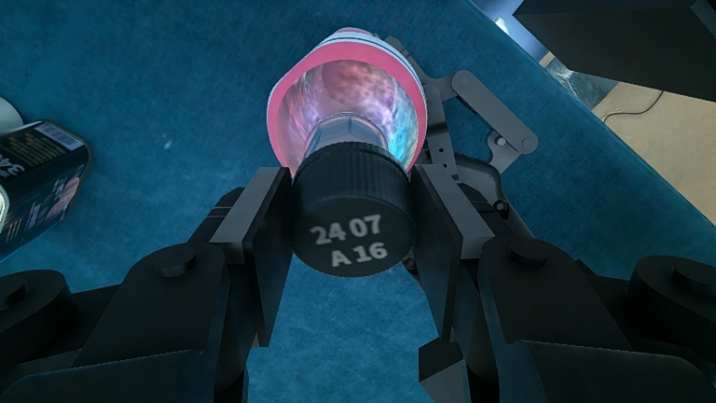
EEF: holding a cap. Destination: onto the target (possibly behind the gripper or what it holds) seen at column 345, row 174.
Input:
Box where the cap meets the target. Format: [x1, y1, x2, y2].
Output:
[270, 100, 450, 280]
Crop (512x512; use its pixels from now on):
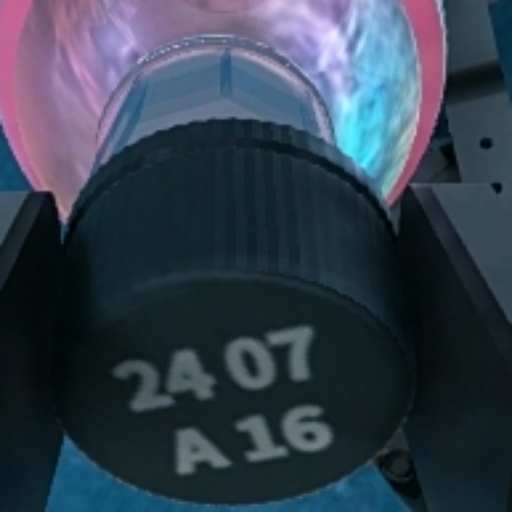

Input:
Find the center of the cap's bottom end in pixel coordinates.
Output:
[230, 255]

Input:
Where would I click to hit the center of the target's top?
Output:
[214, 212]

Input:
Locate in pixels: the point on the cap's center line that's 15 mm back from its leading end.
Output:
[232, 373]

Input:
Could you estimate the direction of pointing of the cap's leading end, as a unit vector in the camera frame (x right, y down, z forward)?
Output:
[-0.03, -0.68, 0.73]

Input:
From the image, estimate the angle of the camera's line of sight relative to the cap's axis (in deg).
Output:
41.0°

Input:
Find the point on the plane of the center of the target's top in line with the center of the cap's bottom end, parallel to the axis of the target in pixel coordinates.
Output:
[230, 232]

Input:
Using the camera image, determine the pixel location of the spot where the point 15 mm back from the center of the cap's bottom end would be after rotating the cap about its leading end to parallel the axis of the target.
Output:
[231, 331]

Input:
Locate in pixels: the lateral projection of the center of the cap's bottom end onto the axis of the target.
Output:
[213, 235]

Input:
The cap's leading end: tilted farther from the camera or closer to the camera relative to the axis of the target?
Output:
Closer

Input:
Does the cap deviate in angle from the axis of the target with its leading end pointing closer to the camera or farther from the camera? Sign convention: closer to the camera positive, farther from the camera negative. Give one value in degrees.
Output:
16.5

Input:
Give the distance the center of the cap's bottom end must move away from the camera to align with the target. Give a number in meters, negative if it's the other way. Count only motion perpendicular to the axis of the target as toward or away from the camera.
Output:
-0.002

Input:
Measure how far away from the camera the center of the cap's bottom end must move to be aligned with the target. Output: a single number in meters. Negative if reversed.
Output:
-0.002
